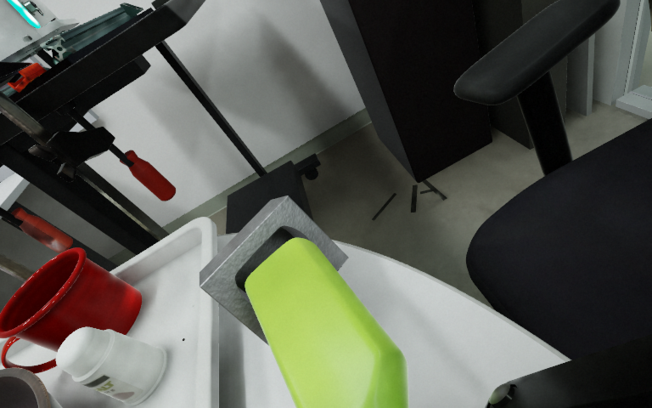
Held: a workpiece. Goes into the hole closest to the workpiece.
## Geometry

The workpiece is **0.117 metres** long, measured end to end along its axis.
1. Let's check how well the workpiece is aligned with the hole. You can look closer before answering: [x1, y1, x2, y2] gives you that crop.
[90, 58, 440, 408]
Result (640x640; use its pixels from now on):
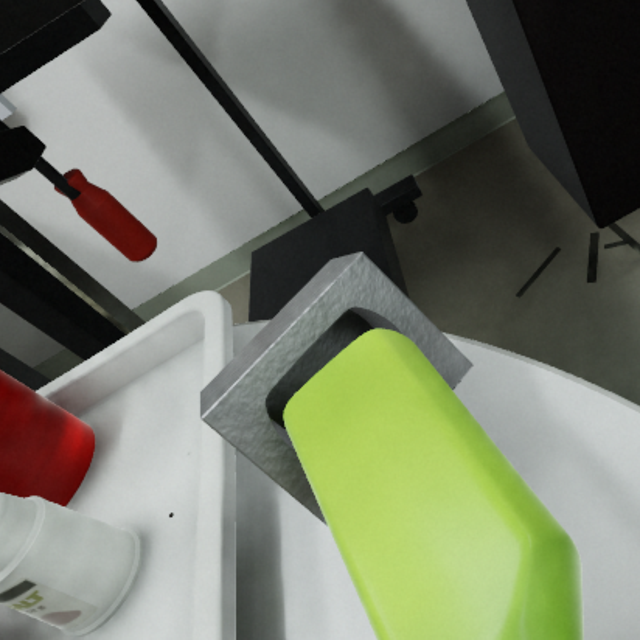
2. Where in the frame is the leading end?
(354, 388)
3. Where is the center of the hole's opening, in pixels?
(345, 384)
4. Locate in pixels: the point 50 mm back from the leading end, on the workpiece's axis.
(431, 515)
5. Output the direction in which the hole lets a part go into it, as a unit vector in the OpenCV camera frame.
[-0.37, 0.04, 0.93]
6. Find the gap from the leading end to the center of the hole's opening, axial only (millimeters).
9.1 mm
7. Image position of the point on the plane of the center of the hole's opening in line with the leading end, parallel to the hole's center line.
(347, 384)
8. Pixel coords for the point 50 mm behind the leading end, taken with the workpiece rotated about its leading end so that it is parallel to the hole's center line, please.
(409, 422)
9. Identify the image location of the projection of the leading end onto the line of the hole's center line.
(352, 388)
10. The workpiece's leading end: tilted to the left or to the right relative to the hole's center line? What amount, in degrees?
left, 9 degrees
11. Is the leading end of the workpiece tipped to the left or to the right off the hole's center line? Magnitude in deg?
left, 9 degrees
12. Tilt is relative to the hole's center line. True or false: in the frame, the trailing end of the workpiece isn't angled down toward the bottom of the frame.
False
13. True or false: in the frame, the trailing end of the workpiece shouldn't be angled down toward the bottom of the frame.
True
